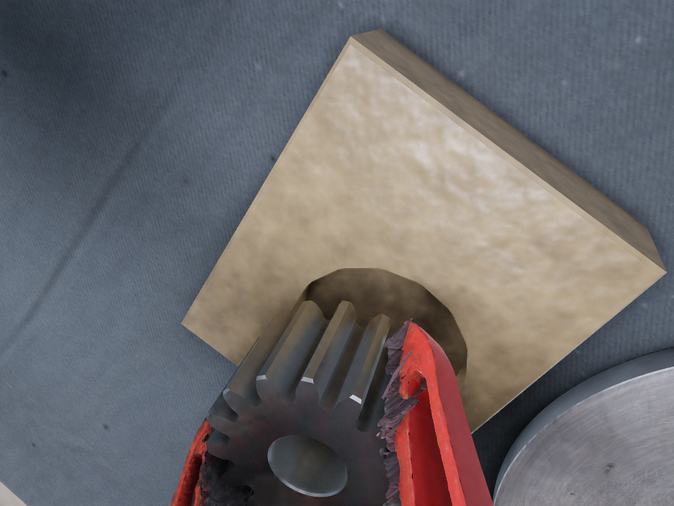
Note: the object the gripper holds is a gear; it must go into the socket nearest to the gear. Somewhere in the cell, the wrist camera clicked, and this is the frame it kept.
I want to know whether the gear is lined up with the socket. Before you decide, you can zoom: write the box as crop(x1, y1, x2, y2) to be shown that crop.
crop(130, 100, 530, 500)
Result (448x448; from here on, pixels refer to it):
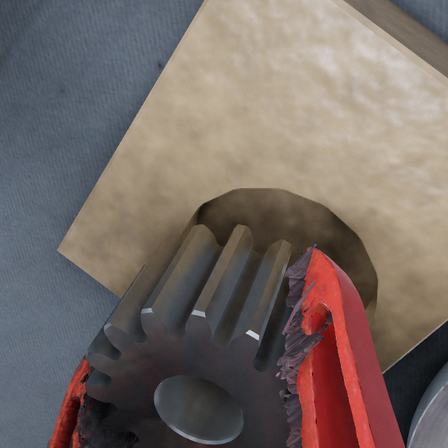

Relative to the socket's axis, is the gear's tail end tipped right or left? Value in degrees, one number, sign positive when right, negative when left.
3

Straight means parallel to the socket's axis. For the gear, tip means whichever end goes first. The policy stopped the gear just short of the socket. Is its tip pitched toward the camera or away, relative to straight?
Its tip is pitched toward the camera.

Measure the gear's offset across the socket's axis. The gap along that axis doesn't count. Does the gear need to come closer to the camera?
Yes.

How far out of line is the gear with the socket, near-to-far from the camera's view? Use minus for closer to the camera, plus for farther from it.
+3.1 mm
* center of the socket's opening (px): (272, 281)
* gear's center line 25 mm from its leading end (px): (198, 409)
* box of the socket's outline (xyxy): [175, 187, 377, 364]
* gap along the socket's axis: 9.8 mm
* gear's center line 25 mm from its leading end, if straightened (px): (193, 401)
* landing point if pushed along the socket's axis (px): (252, 284)
